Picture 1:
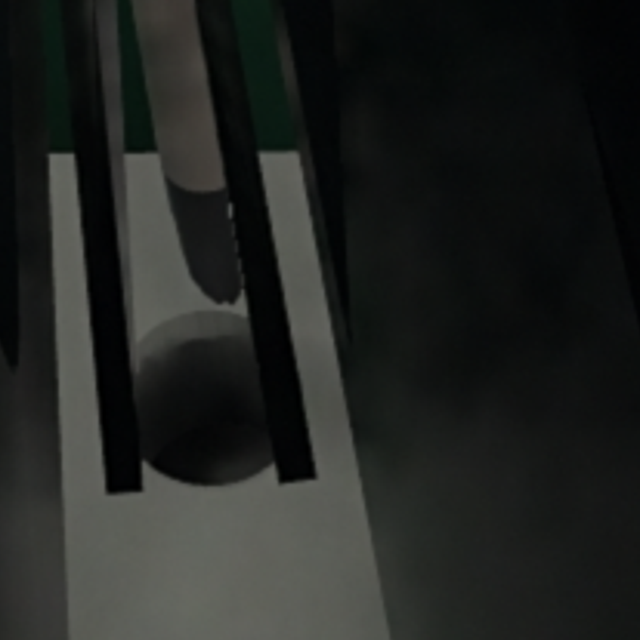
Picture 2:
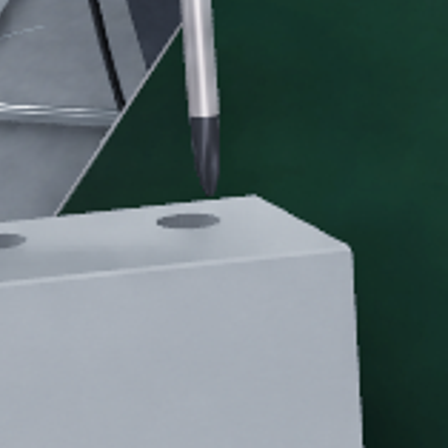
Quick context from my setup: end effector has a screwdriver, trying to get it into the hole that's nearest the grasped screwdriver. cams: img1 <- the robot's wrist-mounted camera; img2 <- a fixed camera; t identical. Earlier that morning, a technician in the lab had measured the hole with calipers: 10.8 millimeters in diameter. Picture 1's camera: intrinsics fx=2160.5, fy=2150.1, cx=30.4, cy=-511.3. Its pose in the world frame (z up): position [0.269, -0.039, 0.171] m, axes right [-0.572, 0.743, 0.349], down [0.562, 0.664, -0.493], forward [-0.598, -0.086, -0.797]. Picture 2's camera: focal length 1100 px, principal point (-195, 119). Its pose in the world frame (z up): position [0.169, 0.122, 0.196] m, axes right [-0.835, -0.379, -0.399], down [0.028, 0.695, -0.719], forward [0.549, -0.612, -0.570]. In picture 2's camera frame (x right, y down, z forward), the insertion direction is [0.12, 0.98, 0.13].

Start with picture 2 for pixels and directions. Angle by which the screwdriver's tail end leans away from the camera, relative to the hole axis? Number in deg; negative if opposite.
1
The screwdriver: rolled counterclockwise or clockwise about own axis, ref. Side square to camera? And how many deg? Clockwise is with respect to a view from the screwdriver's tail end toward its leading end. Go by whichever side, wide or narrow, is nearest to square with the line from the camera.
Can't tell exactly from this view: somewhere between 17° clockwise and 28° counterclockwise. I'd look again from closer, or from another side.
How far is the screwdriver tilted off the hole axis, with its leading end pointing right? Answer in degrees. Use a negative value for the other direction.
-1
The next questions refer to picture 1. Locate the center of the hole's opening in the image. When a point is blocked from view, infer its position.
(209, 395)
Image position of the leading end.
(226, 297)
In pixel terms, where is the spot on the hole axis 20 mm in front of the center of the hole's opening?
(180, 195)
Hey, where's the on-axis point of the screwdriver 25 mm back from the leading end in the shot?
(184, 21)
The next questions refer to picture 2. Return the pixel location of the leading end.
(209, 195)
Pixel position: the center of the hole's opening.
(188, 221)
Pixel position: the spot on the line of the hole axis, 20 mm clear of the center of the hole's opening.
(179, 106)
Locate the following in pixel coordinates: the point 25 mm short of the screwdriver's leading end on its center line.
(200, 49)
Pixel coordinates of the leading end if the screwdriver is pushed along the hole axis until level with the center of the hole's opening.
(211, 220)
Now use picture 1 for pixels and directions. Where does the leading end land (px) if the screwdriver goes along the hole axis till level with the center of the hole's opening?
(231, 338)
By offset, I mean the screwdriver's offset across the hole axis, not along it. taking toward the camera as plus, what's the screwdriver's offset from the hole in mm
-3.4 mm
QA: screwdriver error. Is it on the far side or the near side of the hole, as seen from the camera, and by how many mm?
Far side, 3.4 mm
